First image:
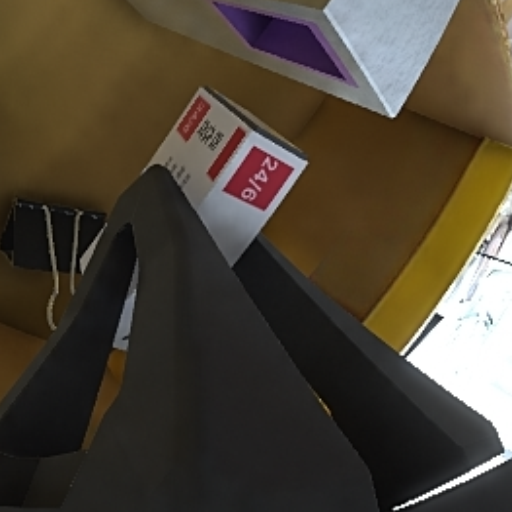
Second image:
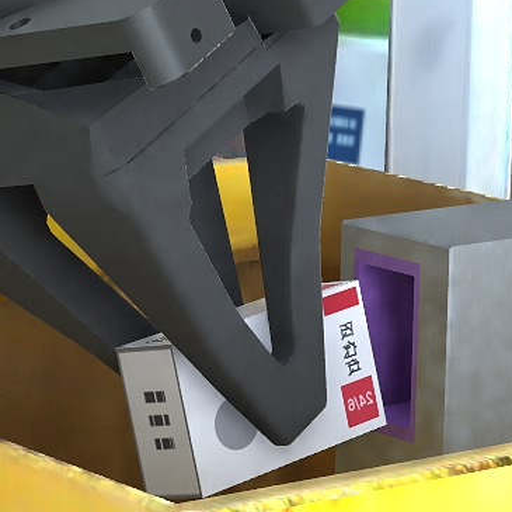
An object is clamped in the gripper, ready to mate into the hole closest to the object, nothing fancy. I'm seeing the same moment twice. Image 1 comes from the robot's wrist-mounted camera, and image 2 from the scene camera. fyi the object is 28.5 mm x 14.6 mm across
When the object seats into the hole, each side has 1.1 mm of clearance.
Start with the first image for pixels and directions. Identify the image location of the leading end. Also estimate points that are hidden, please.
(252, 117)
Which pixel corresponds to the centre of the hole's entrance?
(274, 38)
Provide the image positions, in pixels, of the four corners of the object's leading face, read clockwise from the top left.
(202, 82), (250, 112), (311, 158), (255, 124)
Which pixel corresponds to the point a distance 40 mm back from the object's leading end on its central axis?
(145, 266)
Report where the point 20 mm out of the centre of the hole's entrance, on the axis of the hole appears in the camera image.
(215, 115)
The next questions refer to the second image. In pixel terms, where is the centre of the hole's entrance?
(384, 345)
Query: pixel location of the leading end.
(347, 353)
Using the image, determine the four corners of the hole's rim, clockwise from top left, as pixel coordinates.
(358, 262), (414, 276), (409, 429), (354, 412)
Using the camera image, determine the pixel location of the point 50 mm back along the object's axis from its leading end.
(172, 417)
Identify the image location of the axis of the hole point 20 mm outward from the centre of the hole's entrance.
(306, 357)
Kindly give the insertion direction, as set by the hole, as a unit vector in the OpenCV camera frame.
[0.76, -0.10, 0.64]
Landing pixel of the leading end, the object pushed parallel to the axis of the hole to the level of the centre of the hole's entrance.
(407, 343)
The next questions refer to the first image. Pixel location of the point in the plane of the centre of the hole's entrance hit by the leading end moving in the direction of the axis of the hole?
(295, 59)
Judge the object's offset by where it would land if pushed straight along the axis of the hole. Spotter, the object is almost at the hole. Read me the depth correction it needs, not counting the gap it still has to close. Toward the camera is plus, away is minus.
+3 mm
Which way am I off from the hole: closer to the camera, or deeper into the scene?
Deeper into the scene.
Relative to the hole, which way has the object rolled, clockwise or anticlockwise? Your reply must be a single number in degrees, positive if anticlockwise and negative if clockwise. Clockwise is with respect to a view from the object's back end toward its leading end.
12
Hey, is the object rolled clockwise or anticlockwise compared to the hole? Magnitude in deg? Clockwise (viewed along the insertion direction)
anticlockwise, 12°
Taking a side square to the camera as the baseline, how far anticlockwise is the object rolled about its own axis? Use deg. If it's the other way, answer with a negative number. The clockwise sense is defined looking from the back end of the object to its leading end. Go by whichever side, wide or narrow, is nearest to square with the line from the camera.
-31
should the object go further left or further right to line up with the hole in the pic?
further left
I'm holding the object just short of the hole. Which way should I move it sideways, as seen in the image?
Left.
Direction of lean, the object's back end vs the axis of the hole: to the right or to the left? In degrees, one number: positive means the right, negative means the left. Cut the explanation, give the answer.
4
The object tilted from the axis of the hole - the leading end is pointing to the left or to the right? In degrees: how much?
left, 4°
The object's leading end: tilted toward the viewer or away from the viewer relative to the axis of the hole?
toward
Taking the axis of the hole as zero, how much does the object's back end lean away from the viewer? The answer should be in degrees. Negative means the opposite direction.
10
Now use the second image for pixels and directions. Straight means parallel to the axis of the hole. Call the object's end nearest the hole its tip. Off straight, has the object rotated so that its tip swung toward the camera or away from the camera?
Away from the camera
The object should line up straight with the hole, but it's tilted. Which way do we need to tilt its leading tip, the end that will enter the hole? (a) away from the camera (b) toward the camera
b
